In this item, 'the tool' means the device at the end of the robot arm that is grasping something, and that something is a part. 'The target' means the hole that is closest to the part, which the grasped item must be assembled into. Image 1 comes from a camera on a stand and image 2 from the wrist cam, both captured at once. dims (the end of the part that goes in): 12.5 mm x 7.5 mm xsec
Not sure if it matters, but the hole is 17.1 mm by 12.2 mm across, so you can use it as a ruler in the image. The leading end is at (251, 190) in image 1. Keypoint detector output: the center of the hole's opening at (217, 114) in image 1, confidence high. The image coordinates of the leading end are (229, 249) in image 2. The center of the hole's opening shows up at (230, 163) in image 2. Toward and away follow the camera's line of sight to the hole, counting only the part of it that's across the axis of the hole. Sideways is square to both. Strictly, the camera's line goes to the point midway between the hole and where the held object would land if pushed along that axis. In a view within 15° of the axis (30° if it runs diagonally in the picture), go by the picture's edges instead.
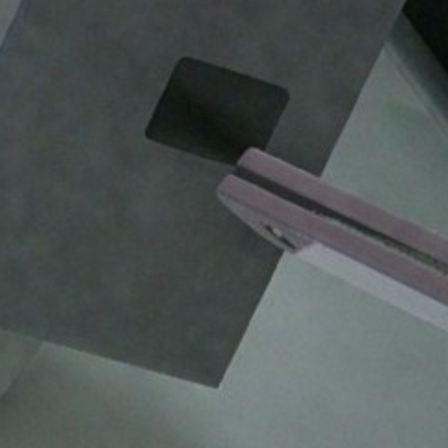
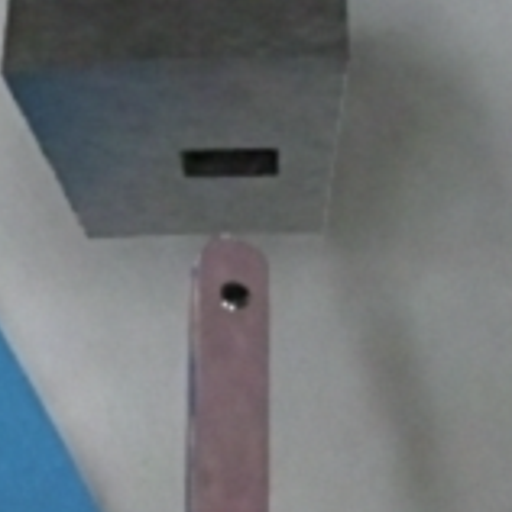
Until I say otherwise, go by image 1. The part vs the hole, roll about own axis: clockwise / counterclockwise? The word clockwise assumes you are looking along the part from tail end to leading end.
Clockwise
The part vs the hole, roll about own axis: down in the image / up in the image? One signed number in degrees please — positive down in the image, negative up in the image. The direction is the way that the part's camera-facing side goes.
-21.3
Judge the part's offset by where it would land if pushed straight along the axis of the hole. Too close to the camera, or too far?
Too far.
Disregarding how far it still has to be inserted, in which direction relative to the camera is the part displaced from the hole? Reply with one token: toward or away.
away
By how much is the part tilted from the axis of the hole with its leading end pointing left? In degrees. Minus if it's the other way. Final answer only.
11.0
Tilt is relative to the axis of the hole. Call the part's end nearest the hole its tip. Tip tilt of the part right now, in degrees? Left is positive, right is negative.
+11.0°
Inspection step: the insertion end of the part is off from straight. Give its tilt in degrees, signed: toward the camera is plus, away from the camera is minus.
-5.3°
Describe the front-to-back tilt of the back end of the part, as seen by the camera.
Leaning toward the camera
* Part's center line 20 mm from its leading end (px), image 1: (326, 227)
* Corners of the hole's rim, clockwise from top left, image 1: (181, 53), (293, 90), (253, 173), (141, 138)
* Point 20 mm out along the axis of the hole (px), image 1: (276, 179)
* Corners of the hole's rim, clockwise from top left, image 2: (178, 150), (279, 148), (279, 176), (184, 178)
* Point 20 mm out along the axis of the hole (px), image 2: (229, 263)
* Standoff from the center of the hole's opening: 16 mm
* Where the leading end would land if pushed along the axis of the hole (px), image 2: (230, 171)
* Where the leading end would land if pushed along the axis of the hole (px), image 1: (204, 138)
